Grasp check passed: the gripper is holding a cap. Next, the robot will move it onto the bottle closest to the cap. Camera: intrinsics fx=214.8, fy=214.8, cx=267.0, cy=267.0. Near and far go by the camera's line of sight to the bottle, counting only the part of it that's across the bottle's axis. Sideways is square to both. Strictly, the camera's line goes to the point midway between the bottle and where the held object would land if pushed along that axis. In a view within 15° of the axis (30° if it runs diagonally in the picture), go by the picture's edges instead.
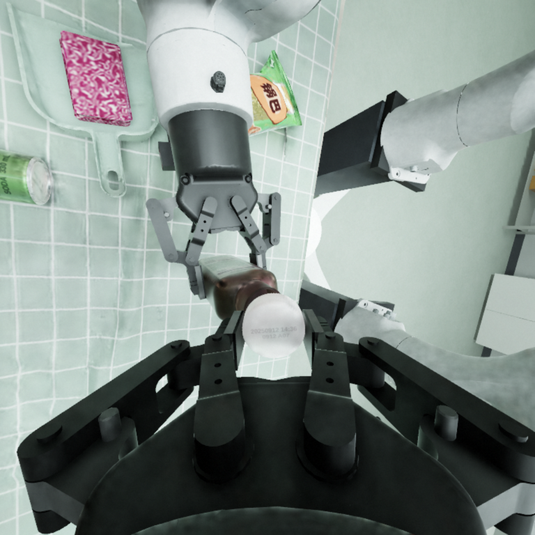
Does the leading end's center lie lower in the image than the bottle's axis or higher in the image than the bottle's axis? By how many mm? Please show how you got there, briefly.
Leading end at (273, 320), bottle at (264, 308)
Gap along the axis ≈ 15.8 mm
Pushed straight on, it lands at (263, 312)
Its miss has a component of 3.1 px down in the image
Scale that way ≈ 1.31 px/mm
Offset = 3.1 / 1.31 = 2.4 mm
So: lower, 2.4 mm
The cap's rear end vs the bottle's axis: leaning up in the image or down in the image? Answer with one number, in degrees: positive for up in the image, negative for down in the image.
-21
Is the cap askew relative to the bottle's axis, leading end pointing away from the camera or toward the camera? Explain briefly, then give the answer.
Leading end at (273, 320)
10 mm back along its center line: (273, 327)
If it were straight, that would be at (280, 326)
The difference has a component of 3.3 px toward the camera
At about 1.2 px/mm, that's 3.3 / 1.2 = 2.8 mm
Its rear end leans asin(2.8 / 10) = 16° that way, so its leading end points away from the camera
So: away
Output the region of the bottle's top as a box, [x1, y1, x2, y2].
[243, 287, 283, 329]
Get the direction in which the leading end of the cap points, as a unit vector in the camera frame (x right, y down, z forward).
[0.02, -0.26, 0.97]
